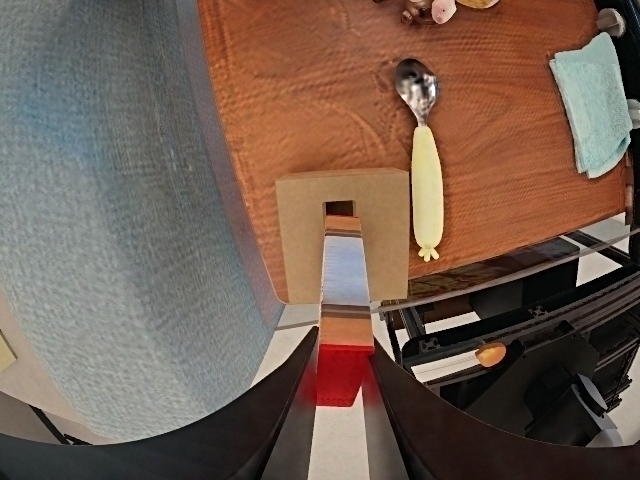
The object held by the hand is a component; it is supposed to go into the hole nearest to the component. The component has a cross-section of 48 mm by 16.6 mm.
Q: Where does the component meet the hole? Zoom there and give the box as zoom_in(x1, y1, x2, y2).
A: zoom_in(170, 160, 490, 480)
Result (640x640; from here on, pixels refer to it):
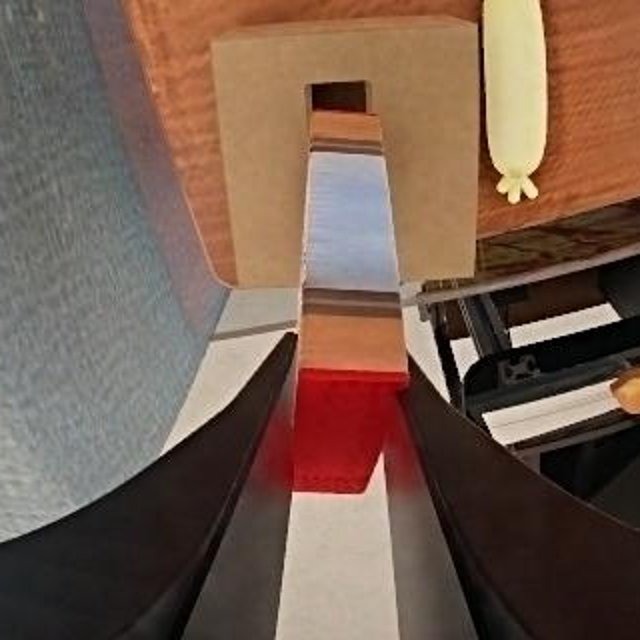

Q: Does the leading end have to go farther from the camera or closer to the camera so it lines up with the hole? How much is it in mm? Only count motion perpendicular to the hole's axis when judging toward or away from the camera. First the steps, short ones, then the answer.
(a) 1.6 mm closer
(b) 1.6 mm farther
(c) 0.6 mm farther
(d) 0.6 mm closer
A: Leading end at (337, 186), hole at (342, 168)
Gap along the axis ≈ 9.9 mm
Pushed straight in, it lands at (337, 174)
Its miss has a component of 5.5 px farther from the camera
Scale that way ≈ 3.34 px/mm
Offset = 5.5 / 3.34 = 1.6 mm
=> a

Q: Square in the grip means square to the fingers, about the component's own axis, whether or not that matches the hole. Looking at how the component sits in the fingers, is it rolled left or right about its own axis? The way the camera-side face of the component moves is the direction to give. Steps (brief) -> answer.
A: Across its leading end, its midline runs from (306, 184) to (368, 188)
Square in the fingers, that would run from (306, 187) to (368, 185)
So it's rolled about 6° right
=> Right

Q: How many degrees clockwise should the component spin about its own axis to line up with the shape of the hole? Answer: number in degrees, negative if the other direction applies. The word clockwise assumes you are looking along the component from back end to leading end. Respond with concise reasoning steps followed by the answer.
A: Across its leading end, its midline runs from (306, 184) to (368, 188)
Matched to the hole, that would run from (306, 187) to (368, 184)
So it's rolled about 8° clockwise
=> -8

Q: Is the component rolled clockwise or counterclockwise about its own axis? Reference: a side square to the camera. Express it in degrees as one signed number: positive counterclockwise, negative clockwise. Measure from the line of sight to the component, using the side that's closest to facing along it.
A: -6

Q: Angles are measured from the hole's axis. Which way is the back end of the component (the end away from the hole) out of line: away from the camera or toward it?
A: Away from the camera
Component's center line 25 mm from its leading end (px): (337, 252)
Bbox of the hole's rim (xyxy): [303, 80, 377, 249]
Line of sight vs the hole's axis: 18 deg
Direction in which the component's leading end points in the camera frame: [0.04, -0.59, 0.81]
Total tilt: 19 deg
